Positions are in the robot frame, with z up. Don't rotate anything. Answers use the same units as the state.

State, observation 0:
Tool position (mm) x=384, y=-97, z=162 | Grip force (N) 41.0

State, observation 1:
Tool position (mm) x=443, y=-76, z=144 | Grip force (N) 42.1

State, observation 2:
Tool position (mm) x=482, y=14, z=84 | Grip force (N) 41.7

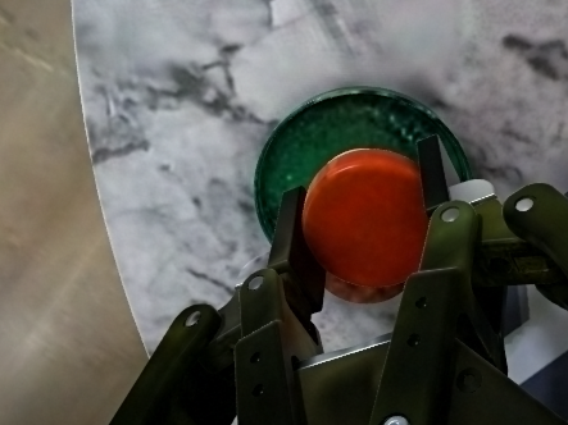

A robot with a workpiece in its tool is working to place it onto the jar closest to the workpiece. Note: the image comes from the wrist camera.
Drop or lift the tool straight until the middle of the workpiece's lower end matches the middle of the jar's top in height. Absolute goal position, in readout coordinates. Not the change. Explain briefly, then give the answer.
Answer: Now at x=482, y=14, z=84
Move by x=0, y=0, z=-13
x: 482 + 0 = 482
y: 14 + 0 = 14
z: 84 - 13 = 71
Answer: x=482, y=14, z=71
